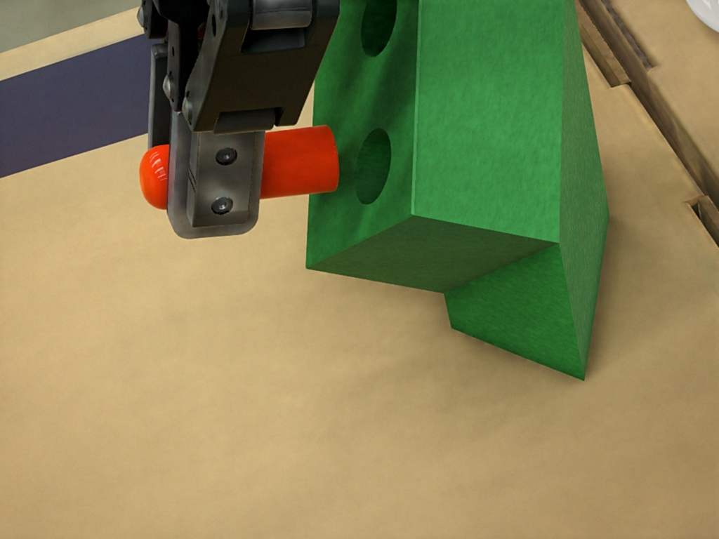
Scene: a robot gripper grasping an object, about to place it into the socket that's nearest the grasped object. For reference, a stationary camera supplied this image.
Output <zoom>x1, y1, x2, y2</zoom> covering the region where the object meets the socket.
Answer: <zoom>120, 0, 500, 380</zoom>
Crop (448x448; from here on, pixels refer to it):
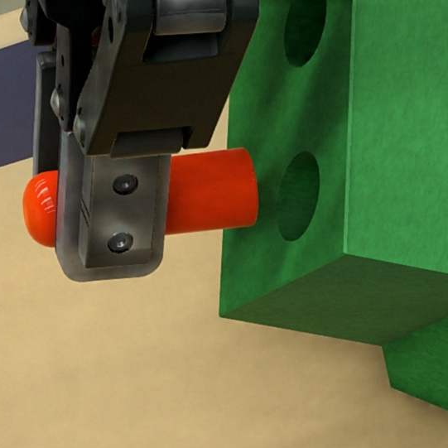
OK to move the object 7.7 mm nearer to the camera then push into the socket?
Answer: No. Swing the object's tail end 18° toward the top of the picture and 11° nearer to the camera, pivoting on its leading end. Then make that move, and slide it straight in.
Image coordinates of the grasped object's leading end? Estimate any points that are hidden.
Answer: (248, 186)
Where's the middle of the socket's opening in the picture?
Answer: (297, 196)
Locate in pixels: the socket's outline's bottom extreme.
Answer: (288, 241)
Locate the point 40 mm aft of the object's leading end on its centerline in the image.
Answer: (62, 208)
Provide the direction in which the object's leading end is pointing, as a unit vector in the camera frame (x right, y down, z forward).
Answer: [0.96, -0.12, 0.23]
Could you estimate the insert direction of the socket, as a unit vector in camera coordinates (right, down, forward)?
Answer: [0.89, 0.16, 0.43]
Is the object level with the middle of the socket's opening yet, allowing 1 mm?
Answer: no
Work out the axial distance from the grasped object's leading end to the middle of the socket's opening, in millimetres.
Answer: 8.0 mm
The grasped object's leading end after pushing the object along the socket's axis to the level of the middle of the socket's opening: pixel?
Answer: (282, 193)
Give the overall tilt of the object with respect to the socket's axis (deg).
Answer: 21°
